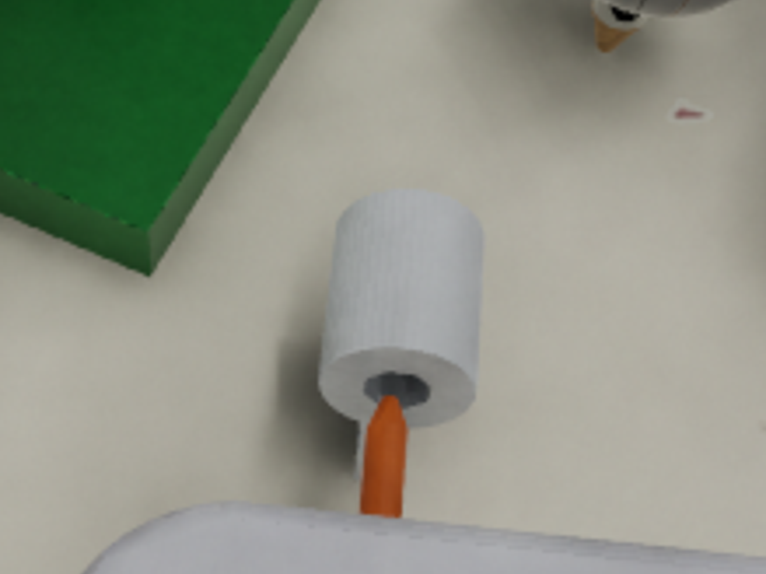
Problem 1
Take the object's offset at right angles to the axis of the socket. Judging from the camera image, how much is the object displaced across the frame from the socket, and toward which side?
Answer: 1.2 mm toward the left
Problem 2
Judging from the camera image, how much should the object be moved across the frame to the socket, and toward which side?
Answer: 1.2 mm toward the right
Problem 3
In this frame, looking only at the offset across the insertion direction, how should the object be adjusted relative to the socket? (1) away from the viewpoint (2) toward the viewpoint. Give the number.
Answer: 1
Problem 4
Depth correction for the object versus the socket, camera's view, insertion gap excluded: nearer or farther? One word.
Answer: farther
